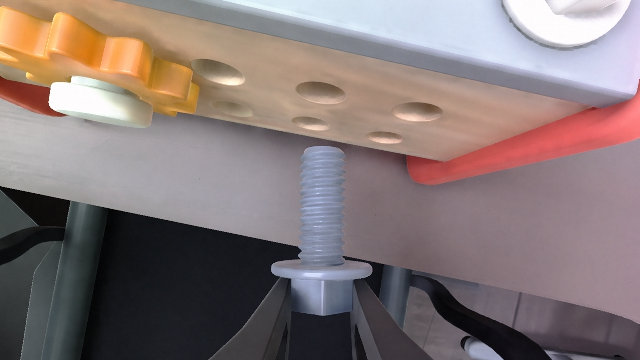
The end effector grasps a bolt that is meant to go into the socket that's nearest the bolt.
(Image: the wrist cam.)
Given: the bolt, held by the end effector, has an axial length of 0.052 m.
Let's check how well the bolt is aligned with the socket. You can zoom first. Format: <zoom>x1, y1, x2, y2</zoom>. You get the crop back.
<zoom>190, 50, 500, 360</zoom>
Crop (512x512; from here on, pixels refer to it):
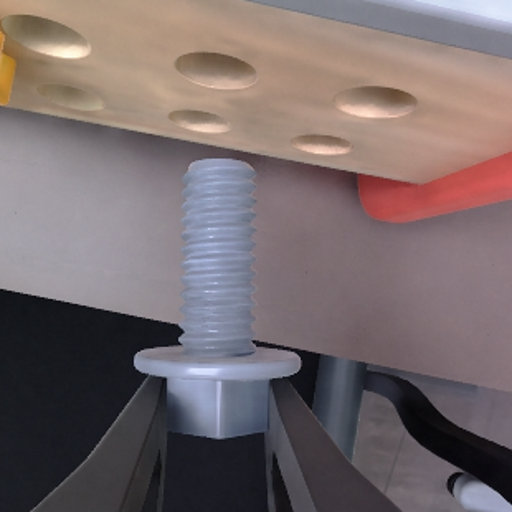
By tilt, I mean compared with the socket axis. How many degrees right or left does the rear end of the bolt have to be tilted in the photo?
8.1° left.
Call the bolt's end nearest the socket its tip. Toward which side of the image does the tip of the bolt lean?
Left
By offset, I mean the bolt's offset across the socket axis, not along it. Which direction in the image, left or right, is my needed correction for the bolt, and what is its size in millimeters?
Left, 4.4 mm
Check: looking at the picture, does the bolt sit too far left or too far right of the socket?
Too far right
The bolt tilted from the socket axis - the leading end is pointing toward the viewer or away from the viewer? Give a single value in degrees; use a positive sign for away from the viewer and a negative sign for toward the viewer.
0.5
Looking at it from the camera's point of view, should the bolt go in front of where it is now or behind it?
front
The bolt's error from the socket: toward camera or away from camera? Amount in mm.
Away from camera, 4.6 mm.
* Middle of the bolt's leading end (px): (221, 166)
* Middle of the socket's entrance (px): (216, 71)
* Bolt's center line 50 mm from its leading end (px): (219, 412)
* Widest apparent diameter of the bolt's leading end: 68 px
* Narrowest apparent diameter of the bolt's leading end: 17 px
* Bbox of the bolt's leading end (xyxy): [187, 157, 255, 173]
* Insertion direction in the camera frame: [0.15, -0.98, 0.15]
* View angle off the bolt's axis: 75.7°
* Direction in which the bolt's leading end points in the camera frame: [0.01, -0.99, 0.16]
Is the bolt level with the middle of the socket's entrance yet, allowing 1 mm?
No
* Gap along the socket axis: 18.6 mm
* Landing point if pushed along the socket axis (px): (234, 83)
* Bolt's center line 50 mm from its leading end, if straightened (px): (183, 409)
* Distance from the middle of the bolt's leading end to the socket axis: 6.3 mm
